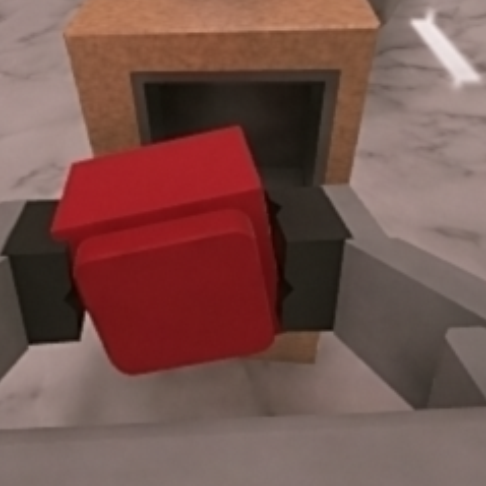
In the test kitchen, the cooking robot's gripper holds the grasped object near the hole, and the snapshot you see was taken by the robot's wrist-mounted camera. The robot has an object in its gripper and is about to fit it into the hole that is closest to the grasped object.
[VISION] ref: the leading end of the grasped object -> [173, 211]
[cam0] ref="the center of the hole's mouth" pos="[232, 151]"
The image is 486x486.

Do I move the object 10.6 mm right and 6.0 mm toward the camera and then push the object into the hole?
Not yet. Swing the object's back end 9° left and 10° away from the camera, pivoting on its leading end. Turn it 9° clockwise, as seen from its back end. Then make that move, and guide it straight in.
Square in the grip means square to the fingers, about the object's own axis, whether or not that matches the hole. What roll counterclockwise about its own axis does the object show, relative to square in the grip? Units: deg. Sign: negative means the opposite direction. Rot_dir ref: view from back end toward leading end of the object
11
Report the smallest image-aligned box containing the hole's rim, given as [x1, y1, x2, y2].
[142, 80, 325, 211]
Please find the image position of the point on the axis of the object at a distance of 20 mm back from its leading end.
[178, 290]
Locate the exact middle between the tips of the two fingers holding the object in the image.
[175, 220]
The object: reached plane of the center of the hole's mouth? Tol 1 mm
No
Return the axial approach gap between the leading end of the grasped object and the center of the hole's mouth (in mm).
13.1 mm
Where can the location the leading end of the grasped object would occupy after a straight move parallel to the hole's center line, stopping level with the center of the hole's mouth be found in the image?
[181, 167]
